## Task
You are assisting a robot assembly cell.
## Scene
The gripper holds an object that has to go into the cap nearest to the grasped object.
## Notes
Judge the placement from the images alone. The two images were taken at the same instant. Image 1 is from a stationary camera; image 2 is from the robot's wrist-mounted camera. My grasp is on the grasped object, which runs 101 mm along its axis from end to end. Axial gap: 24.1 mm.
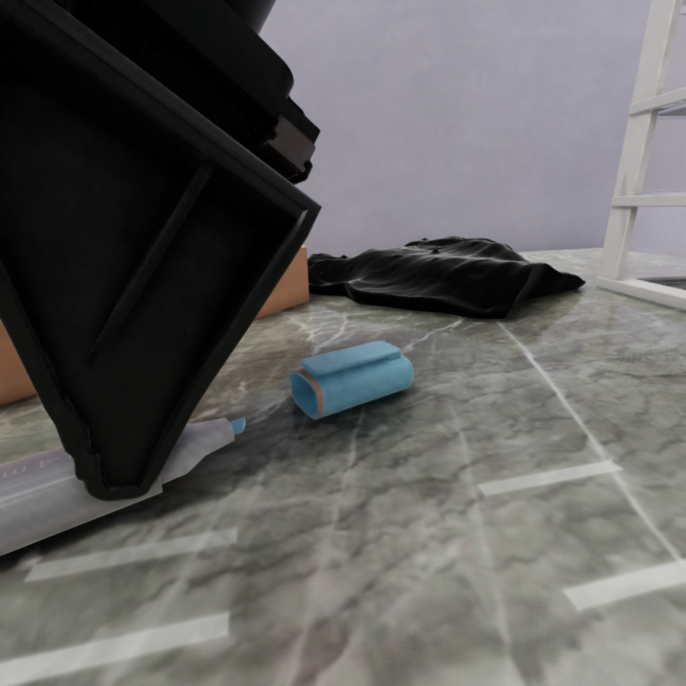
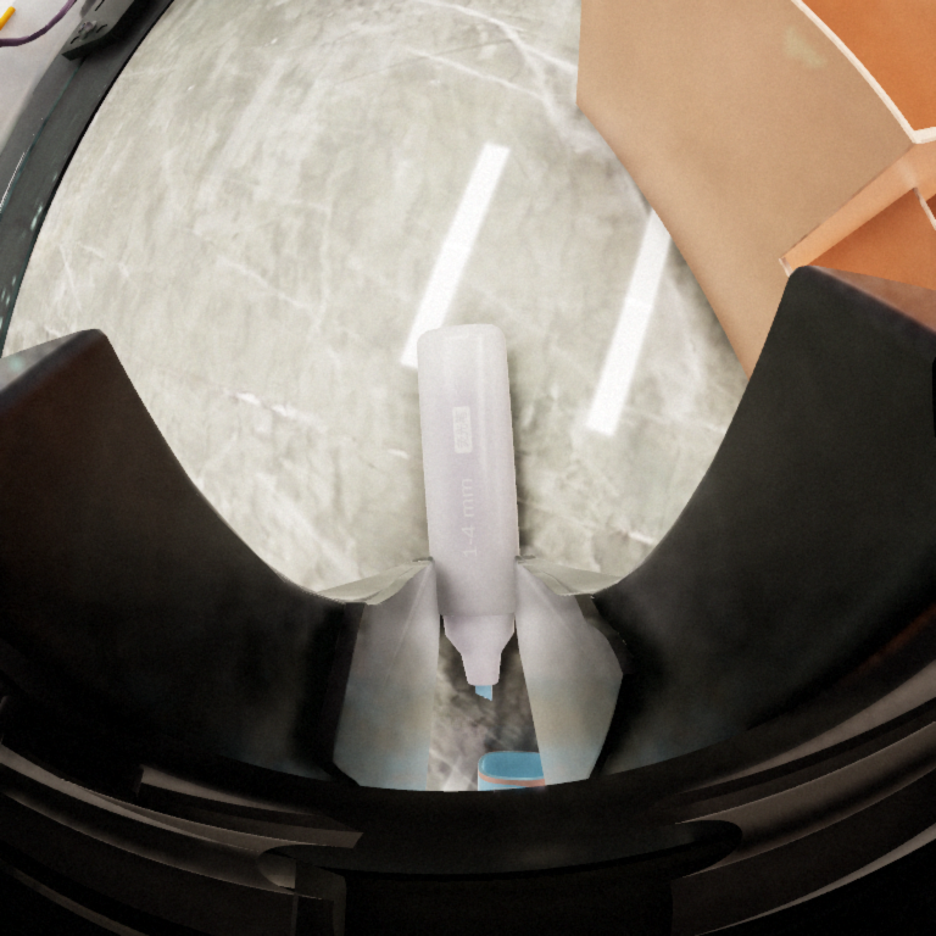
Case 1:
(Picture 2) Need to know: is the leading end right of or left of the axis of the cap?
left
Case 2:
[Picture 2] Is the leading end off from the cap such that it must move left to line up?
no
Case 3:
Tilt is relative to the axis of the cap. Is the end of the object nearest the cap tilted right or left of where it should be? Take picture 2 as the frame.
right
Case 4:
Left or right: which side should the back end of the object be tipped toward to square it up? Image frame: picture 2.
Right
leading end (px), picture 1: (246, 421)
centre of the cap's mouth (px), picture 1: (303, 394)
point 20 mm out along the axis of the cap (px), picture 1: (250, 409)
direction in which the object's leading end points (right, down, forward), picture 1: [0.81, -0.21, 0.54]
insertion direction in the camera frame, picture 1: [0.85, -0.20, 0.49]
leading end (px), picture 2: (487, 699)
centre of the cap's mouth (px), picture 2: (516, 764)
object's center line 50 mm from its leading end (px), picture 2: (476, 525)
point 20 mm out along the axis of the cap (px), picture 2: (519, 710)
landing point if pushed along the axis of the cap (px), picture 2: (486, 765)
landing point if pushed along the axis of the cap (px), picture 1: (314, 400)
